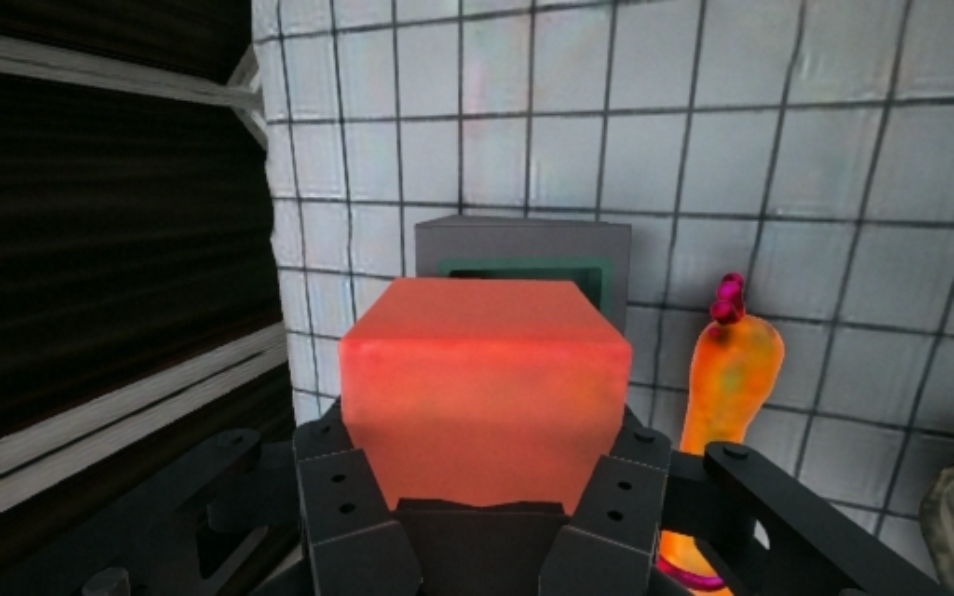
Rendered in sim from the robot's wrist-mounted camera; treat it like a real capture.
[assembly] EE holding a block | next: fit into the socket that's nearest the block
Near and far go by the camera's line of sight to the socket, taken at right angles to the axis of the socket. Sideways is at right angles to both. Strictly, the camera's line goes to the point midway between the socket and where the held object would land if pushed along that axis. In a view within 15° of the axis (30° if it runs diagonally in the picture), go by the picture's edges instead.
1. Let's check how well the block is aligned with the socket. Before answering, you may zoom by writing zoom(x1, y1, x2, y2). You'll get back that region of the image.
zoom(320, 70, 810, 560)
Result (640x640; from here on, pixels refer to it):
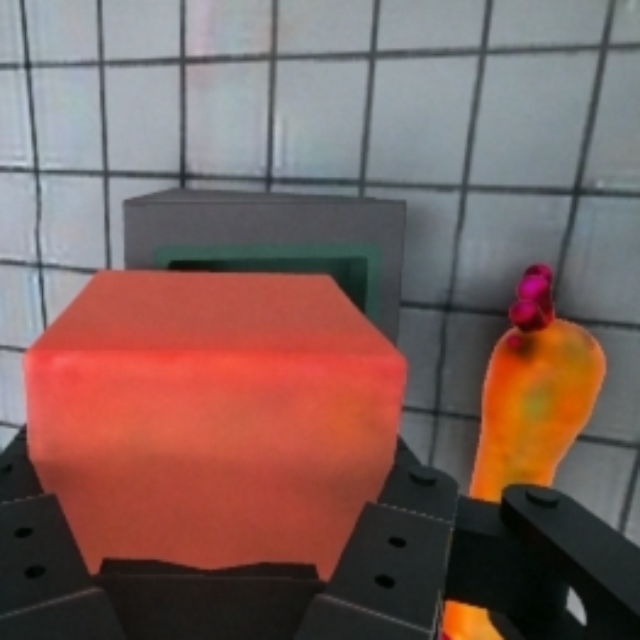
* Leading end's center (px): [210, 379]
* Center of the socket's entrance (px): [268, 356]
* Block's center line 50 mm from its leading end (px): [209, 471]
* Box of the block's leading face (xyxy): [95, 268, 331, 479]
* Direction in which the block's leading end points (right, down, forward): [0.02, -0.28, 0.96]
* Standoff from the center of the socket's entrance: 23 mm
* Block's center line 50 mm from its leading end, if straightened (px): [240, 453]
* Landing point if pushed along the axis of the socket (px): [202, 358]
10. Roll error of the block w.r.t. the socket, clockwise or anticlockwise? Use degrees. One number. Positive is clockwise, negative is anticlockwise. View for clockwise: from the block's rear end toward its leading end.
1
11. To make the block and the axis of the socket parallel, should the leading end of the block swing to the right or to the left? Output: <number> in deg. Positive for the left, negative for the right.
9
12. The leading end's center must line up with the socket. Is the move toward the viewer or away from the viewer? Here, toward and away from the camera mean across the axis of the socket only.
Away
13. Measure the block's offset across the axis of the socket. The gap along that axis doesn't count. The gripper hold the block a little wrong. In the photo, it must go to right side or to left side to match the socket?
Right side
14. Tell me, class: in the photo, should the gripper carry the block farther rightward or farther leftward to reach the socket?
It should carry it farther rightward.
